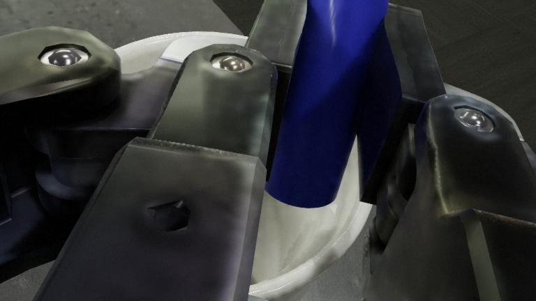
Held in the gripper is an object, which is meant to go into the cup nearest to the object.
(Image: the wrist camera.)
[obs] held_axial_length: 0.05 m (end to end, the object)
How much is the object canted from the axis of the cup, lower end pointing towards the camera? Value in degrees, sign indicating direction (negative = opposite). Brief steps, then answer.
If it were straight, the object would be seen about 35° from end-on
It's seen about 61° from end-on
Its top leans 61 - 35 = 26° further from the camera, so its lower end points nearer to the camera
Answer: 26
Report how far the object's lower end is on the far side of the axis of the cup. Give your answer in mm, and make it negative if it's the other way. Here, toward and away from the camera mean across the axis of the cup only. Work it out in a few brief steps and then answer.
Lower end at (299, 187), cup at (212, 137)
Gap along the axis ≈ 10.2 mm
Pushed straight in, it lands at (291, 210)
Its miss has a component of 58.7 px nearer to the camera
Scale that way ≈ 3.18 px/mm
Offset = 58.7 / 3.18 = 18.5 mm
Answer: -18.5
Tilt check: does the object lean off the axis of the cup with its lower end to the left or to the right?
Left
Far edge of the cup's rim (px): (235, 38)
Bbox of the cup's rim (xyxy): [41, 36, 366, 290]
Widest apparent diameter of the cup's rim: 325 px
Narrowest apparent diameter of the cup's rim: 253 px
